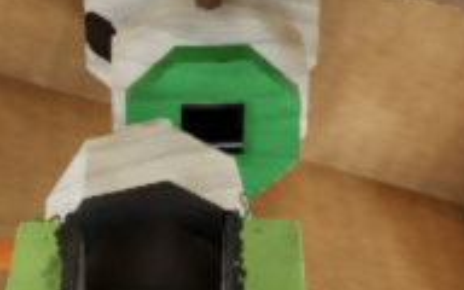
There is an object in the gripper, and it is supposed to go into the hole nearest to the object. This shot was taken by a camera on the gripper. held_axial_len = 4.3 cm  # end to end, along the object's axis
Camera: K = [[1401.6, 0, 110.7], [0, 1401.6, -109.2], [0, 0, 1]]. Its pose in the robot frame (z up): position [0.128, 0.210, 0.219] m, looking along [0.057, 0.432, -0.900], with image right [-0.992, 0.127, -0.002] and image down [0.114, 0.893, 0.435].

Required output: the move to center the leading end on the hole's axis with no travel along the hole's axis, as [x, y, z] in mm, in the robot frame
[-8.8, 6.6, 0.0]
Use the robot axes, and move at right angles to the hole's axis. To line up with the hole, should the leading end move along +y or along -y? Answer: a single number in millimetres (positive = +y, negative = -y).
6.6
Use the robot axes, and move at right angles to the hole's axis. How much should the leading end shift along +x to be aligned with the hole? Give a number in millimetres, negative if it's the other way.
-8.8
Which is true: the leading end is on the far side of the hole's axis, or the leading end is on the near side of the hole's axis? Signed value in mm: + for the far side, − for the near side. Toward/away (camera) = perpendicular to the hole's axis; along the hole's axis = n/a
-6.2
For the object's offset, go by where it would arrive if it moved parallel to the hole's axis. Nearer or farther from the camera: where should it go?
farther
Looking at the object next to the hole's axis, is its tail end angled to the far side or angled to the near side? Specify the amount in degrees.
4 deg to the near side
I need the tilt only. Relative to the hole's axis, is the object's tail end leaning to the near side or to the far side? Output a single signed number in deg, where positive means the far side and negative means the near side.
-4
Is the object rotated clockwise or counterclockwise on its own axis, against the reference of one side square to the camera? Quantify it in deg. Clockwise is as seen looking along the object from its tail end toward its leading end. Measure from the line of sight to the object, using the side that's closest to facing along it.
13 deg counterclockwise
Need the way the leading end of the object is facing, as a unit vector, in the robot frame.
[0.00, 0.07, -1.00]
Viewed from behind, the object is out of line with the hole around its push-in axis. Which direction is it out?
Counterclockwise
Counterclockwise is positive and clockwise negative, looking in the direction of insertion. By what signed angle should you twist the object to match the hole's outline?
-13°
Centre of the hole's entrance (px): [213, 134]
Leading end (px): [148, 138]
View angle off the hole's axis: 36 deg
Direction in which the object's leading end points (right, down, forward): [0.01, -0.38, 0.93]
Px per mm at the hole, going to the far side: 5.7
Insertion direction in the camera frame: [0.00, -0.44, 0.90]
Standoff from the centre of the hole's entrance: 8.5 mm
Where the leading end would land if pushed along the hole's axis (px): [147, 102]
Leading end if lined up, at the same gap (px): [217, 171]
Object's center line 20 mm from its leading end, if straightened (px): [152, 234]
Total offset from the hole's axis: 11.0 mm
